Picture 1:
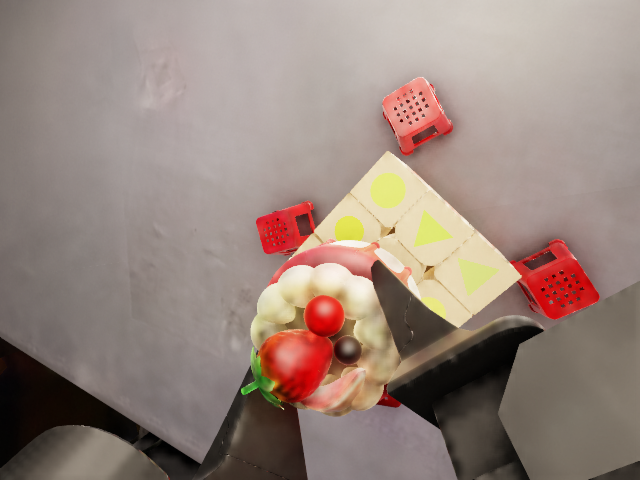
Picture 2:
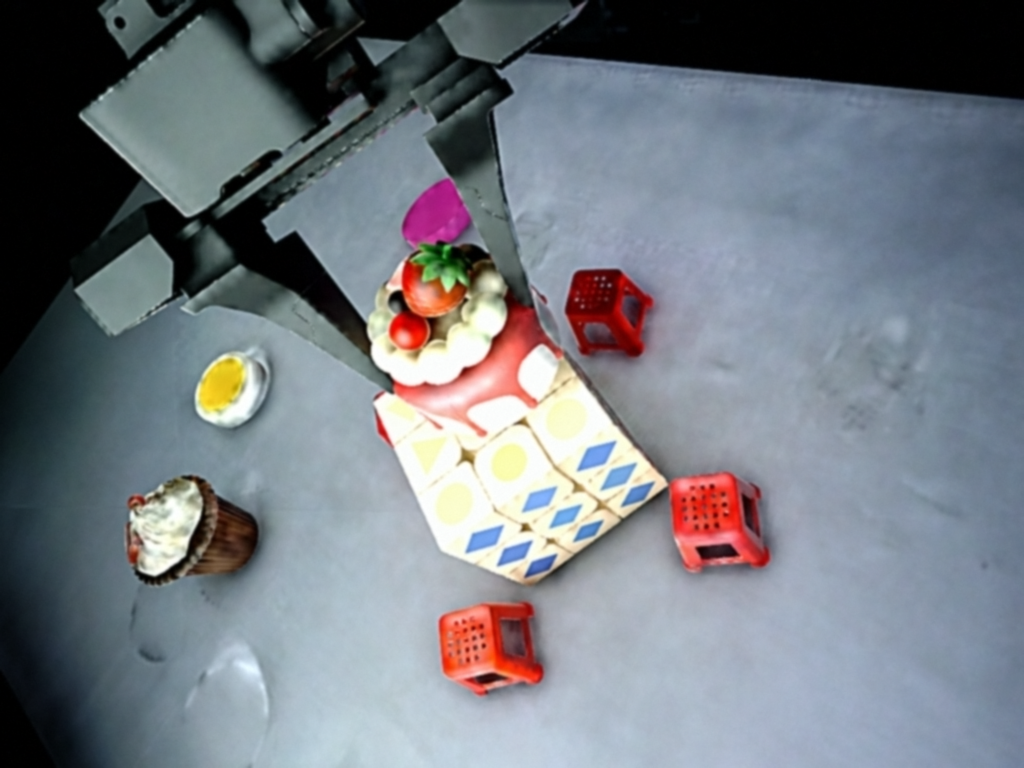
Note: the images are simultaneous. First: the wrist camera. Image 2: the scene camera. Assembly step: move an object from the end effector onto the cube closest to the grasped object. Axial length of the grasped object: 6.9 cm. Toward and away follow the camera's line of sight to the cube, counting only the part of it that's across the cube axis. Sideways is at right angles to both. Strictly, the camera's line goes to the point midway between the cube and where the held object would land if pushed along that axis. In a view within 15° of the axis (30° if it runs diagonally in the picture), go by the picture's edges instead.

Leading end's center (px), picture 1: [354, 310]
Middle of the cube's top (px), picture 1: [387, 271]
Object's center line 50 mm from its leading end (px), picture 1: [317, 350]
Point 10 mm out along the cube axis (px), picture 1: [384, 275]
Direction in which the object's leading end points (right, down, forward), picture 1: [0.34, -0.10, 0.93]
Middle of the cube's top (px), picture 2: [480, 411]
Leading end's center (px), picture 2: [487, 358]
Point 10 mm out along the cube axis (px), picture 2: [469, 403]
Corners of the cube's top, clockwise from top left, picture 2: [371, 402], [514, 287], [613, 423], [440, 552]
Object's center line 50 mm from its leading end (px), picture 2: [421, 298]
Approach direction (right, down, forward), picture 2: [0.44, 0.40, 0.81]
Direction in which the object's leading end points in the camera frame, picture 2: [0.44, 0.40, 0.80]
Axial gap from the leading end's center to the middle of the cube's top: 23 mm
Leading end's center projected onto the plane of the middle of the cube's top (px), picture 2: [512, 381]
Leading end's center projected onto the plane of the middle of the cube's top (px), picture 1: [365, 298]
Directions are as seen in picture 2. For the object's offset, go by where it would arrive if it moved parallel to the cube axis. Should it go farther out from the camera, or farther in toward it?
Farther out from the camera, 3 mm.
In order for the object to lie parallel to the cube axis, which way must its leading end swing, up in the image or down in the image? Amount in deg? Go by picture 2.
0 degrees
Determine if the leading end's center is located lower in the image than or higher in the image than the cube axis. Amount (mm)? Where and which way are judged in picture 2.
Higher, 19 mm
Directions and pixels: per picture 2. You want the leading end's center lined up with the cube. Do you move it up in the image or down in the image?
Down
